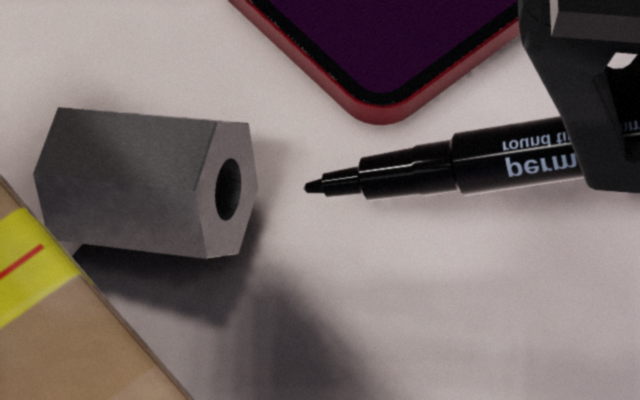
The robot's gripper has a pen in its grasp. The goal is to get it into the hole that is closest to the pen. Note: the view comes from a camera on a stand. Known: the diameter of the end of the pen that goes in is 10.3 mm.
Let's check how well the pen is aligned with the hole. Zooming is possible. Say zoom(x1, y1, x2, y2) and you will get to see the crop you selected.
zoom(80, 30, 450, 400)
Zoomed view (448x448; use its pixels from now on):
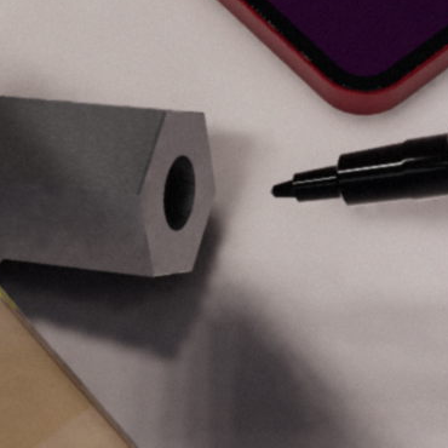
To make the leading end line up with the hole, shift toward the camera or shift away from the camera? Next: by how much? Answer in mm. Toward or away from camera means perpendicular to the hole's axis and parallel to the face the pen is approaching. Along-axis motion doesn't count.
3.0 mm away
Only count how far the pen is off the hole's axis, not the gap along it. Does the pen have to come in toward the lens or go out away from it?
out
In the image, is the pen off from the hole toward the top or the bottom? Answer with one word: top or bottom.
top
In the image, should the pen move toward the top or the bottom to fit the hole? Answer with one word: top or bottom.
bottom
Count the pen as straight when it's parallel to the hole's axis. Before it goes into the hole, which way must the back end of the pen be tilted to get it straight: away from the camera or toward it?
The back end must be tilted 4° toward the camera.
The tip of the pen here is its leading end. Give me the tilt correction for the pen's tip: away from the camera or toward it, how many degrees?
Away from the camera, 4°
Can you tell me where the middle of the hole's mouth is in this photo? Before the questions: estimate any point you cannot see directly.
[179, 193]
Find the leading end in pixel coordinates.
[270, 192]
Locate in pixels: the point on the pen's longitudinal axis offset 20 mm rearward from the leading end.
[371, 176]
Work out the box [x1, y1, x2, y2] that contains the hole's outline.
[163, 155, 195, 230]
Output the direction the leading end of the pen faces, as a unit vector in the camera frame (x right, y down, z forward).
[-0.95, 0.15, 0.28]
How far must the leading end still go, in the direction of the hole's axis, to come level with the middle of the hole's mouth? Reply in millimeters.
19.9 mm
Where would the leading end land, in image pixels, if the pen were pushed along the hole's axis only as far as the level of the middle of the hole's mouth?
[174, 182]
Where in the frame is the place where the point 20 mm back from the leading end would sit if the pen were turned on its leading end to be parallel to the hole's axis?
[369, 202]
